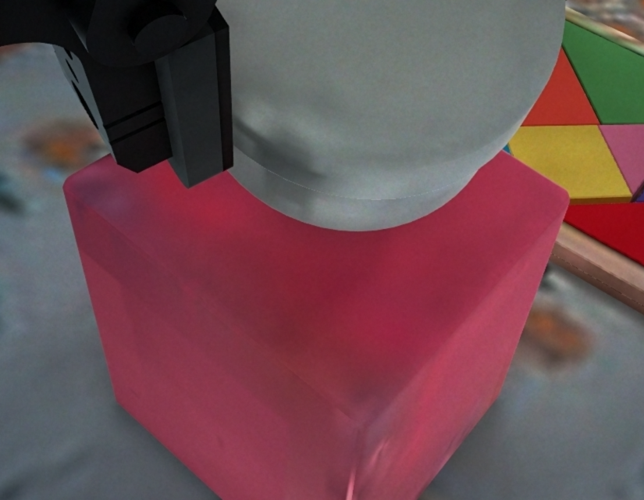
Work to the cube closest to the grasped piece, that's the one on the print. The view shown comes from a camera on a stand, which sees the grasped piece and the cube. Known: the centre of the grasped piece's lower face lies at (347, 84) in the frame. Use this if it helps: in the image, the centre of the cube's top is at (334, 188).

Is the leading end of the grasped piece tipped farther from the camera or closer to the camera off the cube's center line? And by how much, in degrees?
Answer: farther, 23°
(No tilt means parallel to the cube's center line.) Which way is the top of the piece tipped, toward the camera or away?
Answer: toward
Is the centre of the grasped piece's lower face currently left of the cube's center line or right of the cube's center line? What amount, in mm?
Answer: right, 0.4 mm
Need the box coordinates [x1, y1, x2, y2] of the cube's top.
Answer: [50, 31, 593, 428]
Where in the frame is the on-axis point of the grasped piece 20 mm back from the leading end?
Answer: (361, 12)
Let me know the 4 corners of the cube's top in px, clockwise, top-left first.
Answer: (50, 177), (318, 31), (593, 197), (359, 428)
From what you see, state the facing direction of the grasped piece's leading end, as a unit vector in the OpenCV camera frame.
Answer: [-0.16, 0.32, 0.93]
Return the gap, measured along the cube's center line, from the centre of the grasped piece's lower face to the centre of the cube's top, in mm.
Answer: 23.7 mm
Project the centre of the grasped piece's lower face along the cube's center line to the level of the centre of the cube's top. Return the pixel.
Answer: (337, 188)
